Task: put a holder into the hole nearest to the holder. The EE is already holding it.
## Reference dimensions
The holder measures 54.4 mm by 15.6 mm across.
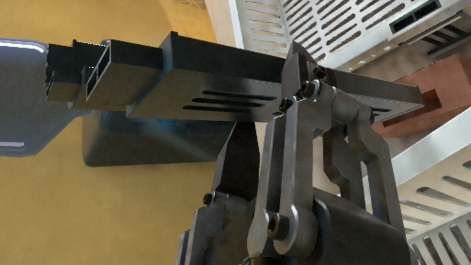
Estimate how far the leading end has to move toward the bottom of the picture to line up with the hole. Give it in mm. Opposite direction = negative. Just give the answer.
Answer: -1
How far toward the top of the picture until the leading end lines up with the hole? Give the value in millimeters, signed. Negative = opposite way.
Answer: +1
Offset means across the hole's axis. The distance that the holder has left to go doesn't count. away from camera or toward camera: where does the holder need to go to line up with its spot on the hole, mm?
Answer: away from camera, 3 mm
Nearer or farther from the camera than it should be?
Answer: nearer
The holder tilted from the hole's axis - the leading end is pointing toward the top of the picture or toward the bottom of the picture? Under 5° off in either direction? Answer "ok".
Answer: ok
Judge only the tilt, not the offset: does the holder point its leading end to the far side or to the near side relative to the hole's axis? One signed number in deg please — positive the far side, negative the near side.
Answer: +1
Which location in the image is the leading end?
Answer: (401, 109)
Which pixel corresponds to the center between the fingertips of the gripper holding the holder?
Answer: (268, 77)
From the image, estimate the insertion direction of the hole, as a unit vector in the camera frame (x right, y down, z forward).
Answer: [0.77, 0.11, 0.62]
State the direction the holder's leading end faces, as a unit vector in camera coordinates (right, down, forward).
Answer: [0.77, 0.10, 0.63]
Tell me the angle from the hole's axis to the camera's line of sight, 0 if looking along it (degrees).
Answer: 28°
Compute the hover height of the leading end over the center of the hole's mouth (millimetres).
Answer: 17 mm
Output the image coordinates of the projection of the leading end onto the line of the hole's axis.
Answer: (398, 108)
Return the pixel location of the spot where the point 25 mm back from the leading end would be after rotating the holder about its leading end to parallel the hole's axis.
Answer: (385, 107)
